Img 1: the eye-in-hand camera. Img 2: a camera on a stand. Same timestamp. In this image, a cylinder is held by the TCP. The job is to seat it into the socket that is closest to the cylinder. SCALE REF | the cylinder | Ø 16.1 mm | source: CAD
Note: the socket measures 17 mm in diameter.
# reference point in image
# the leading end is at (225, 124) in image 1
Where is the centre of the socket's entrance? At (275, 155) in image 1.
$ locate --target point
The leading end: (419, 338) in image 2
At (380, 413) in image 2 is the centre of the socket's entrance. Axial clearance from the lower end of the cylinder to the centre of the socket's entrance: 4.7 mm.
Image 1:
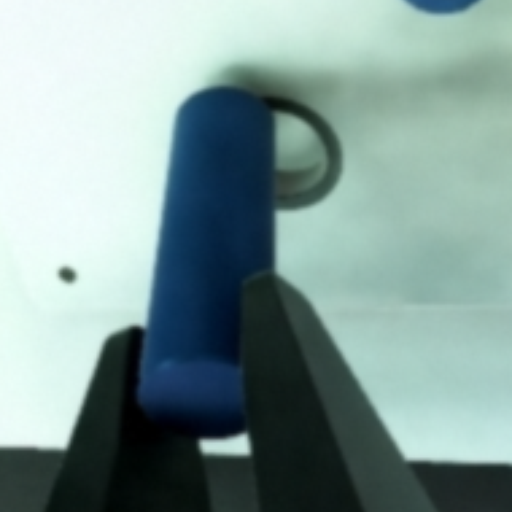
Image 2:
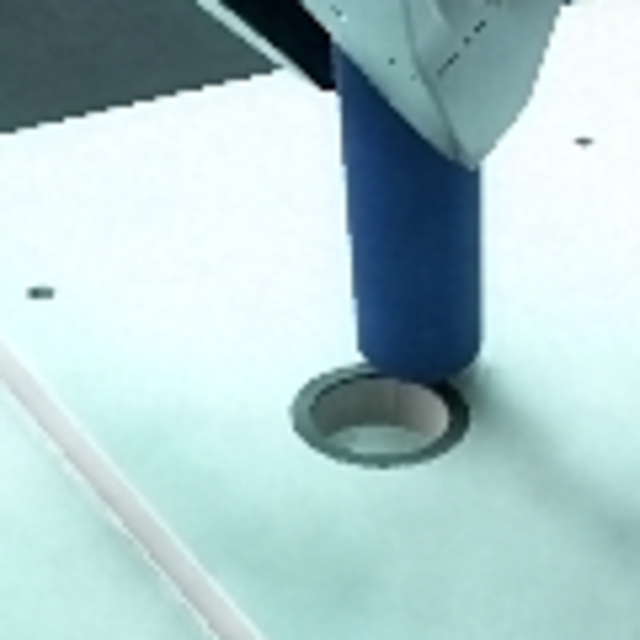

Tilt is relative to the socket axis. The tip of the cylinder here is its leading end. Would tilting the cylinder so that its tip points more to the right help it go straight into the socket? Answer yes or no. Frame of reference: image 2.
no
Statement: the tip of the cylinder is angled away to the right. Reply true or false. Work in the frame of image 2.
true
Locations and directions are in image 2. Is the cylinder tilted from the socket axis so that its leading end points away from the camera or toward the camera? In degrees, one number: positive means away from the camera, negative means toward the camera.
13
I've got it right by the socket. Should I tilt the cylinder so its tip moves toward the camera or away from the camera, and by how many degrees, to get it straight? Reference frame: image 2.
Tip toward the camera, 13°
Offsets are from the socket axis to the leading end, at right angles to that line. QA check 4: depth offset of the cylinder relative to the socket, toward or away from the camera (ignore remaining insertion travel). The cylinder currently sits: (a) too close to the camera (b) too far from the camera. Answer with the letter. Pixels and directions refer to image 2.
b
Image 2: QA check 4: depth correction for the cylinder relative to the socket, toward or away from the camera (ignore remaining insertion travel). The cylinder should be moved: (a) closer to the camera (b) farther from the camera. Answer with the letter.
a
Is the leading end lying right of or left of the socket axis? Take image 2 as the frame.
Right
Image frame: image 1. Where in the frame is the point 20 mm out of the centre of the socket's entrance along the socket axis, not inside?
(250, 231)
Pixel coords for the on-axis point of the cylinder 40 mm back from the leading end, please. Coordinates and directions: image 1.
(210, 335)
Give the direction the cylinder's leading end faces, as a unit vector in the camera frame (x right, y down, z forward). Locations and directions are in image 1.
[0.03, -0.57, 0.82]
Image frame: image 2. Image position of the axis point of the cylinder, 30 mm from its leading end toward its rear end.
(413, 153)
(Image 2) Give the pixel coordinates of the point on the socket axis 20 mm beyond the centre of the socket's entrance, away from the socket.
(383, 273)
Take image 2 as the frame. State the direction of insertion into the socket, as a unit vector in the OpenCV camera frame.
[-0.08, 0.75, 0.66]
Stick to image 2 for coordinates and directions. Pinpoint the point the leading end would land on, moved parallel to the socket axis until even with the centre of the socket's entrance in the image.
(418, 369)
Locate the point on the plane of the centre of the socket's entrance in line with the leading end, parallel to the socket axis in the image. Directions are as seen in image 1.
(231, 109)
